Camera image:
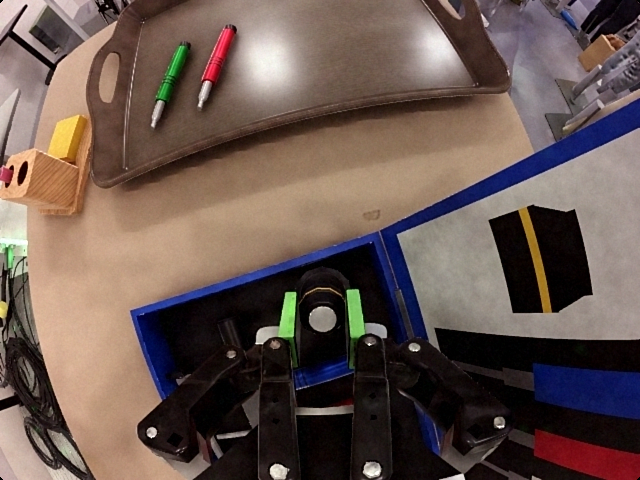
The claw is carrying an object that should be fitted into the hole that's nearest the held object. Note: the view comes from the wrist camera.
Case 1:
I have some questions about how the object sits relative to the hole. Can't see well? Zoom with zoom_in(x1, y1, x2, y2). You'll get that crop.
zoom_in(250, 230, 370, 350)
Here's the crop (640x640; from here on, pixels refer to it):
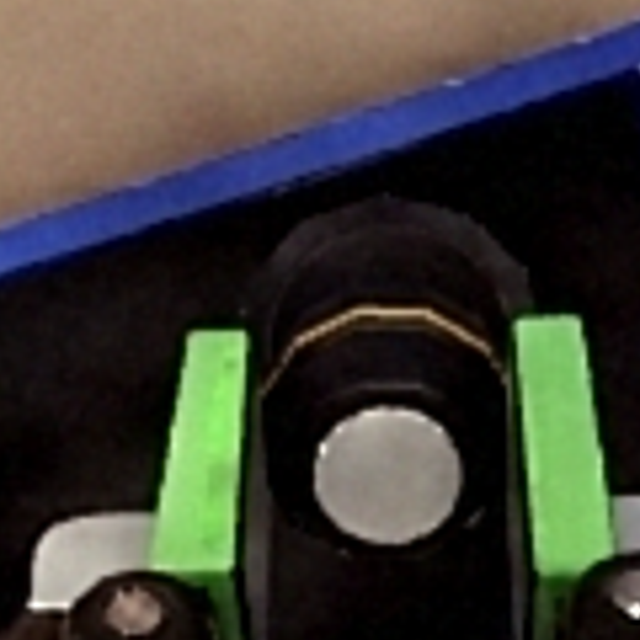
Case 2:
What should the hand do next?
Tilt the object's back end 11.8 degrees up in the image, pivoting on its leading end. Move the object 0.0043 m up in the image. Then push it straight in.
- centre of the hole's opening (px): (389, 351)
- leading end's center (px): (388, 396)
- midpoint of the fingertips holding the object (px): (386, 402)
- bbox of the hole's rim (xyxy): [263, 225, 515, 474]
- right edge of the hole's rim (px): (518, 350)
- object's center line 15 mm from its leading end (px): (388, 442)
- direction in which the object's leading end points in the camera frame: [0.01, -0.11, 0.99]
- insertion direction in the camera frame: [0.03, 0.10, 1.00]
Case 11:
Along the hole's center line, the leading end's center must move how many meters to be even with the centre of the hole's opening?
Hard to tell when looking along the axis: roughly 0.0000 to 0.0170 m. A side view would settle it.
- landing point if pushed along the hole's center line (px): (390, 385)
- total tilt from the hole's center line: 11.9 degrees
